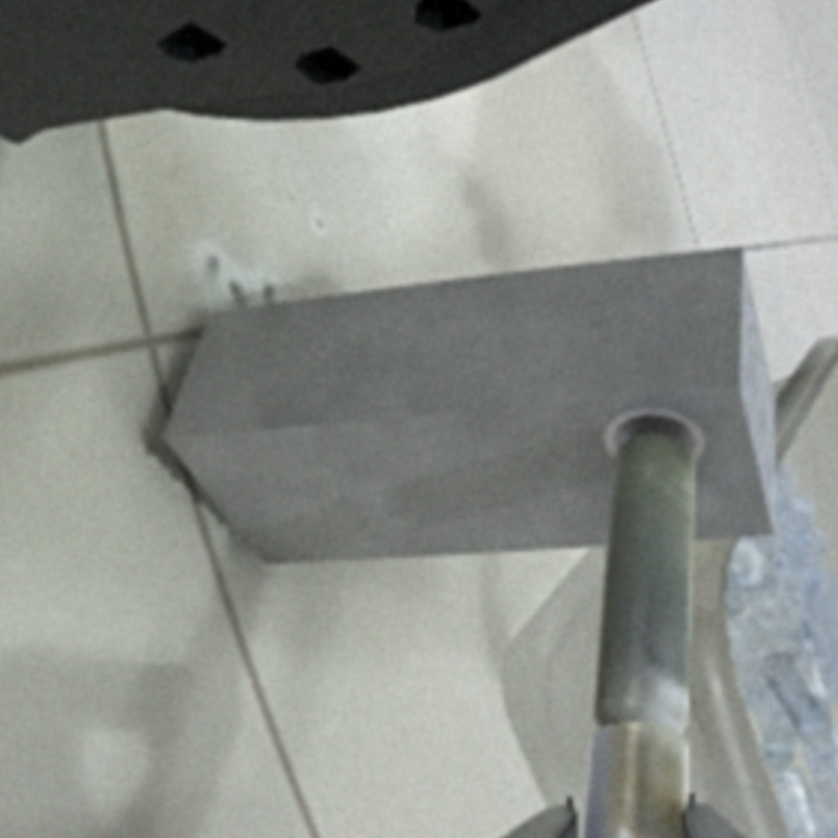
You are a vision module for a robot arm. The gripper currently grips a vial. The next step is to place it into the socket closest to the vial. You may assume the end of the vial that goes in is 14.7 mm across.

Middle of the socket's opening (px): (654, 441)
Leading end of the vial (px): (654, 456)
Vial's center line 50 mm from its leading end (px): (640, 708)
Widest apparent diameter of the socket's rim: 84 px
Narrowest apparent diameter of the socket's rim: 50 px
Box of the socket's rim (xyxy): [612, 414, 696, 466]
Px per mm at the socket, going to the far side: 3.4
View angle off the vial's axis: 51°
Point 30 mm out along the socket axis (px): (644, 581)
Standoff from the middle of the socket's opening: 5.0 mm
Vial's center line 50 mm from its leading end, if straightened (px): (636, 711)
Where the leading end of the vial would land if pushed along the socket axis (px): (656, 434)
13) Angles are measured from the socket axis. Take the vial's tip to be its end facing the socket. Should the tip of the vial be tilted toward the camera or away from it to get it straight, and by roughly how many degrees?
Toward the camera, 2°
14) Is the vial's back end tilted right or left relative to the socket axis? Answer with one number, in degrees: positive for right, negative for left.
1
